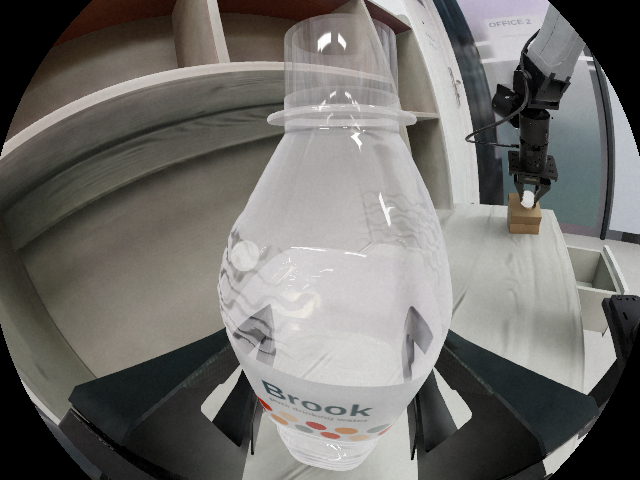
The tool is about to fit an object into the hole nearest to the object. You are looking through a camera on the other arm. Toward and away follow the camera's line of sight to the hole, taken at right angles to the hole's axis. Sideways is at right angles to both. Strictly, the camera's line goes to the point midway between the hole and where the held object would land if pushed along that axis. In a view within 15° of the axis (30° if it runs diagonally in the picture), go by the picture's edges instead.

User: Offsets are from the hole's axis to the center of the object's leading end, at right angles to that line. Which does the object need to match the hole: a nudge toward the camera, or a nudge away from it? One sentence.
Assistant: It needs a nudge away from the camera.
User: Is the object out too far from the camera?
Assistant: No
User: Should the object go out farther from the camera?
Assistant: Yes
